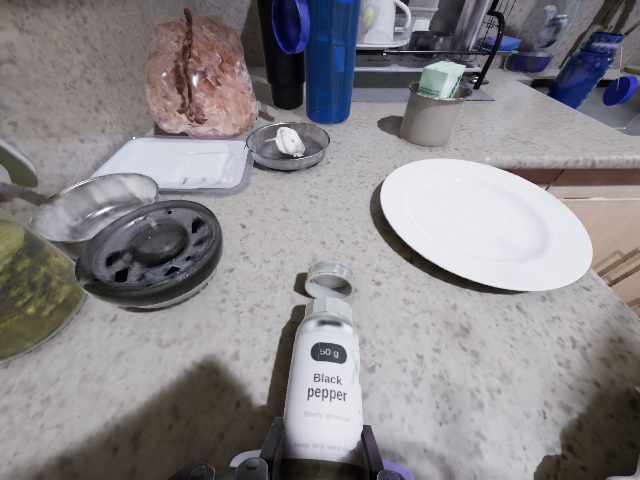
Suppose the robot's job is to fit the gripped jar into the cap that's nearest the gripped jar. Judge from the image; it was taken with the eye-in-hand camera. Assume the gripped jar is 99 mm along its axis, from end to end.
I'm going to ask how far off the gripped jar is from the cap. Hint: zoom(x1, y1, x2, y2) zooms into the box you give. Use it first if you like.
zoom(200, 190, 490, 480)
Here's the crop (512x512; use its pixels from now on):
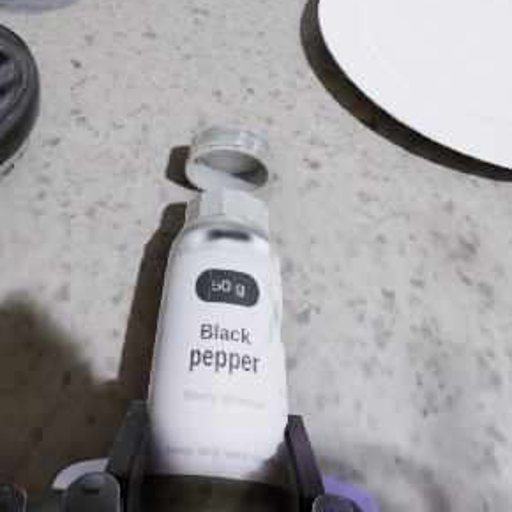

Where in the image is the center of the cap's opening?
(228, 173)

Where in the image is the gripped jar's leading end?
(226, 213)

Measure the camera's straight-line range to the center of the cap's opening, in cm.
20.5 cm

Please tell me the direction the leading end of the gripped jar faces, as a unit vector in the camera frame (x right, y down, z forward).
[0.07, -0.65, 0.76]

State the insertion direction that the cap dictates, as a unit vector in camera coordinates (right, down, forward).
[0.08, -0.70, 0.71]

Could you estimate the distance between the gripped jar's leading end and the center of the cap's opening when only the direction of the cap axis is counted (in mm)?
21 mm

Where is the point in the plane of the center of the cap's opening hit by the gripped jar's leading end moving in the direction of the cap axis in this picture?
(229, 174)

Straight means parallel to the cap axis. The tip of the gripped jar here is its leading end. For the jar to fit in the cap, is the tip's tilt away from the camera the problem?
Yes

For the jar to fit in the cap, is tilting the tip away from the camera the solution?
No

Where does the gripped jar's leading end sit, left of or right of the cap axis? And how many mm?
0 mm

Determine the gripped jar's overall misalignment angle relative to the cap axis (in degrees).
4°
